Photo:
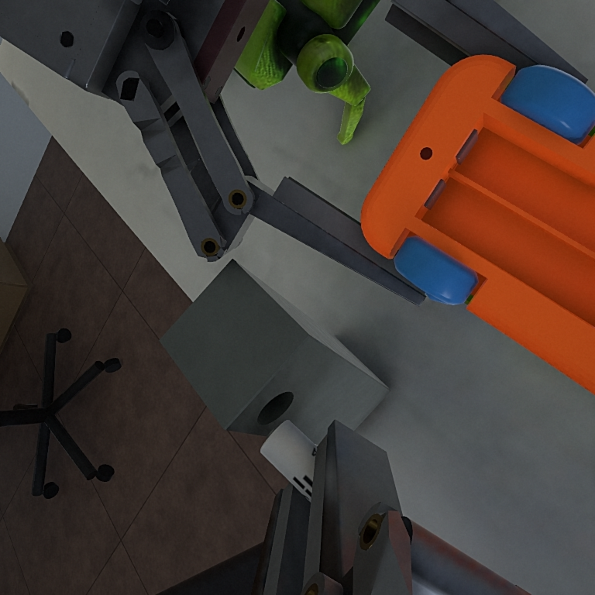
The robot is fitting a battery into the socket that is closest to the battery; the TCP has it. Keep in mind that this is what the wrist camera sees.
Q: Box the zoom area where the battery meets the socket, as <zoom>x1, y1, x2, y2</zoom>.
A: <zoom>220, 380, 350, 510</zoom>
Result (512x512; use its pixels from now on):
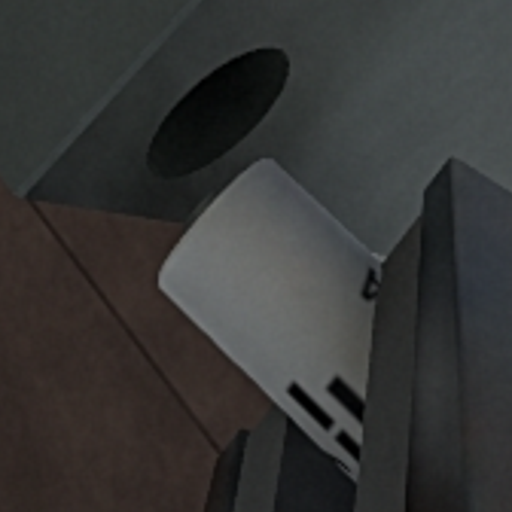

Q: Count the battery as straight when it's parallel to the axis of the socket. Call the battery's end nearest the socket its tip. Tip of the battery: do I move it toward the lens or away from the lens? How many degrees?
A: Away from the lens, 14°

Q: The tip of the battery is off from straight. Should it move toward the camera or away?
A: away

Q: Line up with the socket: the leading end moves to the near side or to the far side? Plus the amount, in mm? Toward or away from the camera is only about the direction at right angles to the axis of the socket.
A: Near side, 4 mm

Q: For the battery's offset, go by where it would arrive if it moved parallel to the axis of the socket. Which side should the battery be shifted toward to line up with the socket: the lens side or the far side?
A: the lens side

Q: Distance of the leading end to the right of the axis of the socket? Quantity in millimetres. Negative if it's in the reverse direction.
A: -6

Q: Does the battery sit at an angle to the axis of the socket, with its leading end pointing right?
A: No
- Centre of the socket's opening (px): (219, 113)
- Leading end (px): (201, 207)
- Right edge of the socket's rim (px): (287, 54)
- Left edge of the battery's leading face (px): (146, 269)
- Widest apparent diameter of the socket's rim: 180 px
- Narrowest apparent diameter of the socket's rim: 71 px
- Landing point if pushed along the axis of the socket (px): (177, 177)
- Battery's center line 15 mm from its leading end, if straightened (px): (310, 344)
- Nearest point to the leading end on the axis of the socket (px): (244, 143)
